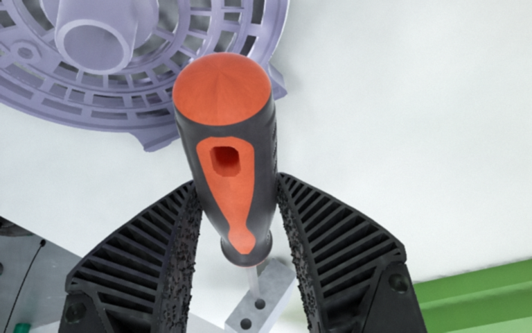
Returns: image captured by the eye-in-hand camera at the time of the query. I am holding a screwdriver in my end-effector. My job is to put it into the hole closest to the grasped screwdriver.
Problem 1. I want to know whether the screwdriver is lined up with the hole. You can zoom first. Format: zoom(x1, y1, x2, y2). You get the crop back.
zoom(200, 233, 300, 333)
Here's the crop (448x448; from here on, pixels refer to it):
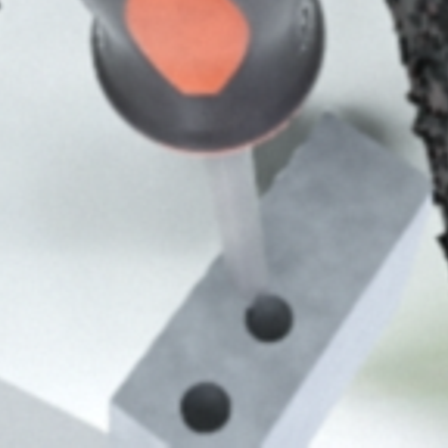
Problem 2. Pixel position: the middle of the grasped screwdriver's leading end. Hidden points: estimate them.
[251, 297]
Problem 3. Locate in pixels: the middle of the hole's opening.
[268, 318]
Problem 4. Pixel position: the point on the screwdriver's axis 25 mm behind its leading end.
[243, 249]
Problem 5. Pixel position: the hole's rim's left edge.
[244, 314]
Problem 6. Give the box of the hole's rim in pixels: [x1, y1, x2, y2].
[244, 294, 293, 342]
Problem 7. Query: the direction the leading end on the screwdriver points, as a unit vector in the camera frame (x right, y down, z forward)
[0.02, 0.57, 0.82]
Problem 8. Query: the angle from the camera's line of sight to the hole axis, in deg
22
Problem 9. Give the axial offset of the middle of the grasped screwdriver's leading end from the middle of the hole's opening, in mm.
8
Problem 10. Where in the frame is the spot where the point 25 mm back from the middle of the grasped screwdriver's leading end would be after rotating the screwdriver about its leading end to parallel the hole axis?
[262, 225]
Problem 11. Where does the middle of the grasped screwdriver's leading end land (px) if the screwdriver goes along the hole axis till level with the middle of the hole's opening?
[247, 318]
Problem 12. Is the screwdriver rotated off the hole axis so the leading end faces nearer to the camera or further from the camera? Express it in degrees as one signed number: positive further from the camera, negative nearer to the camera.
8
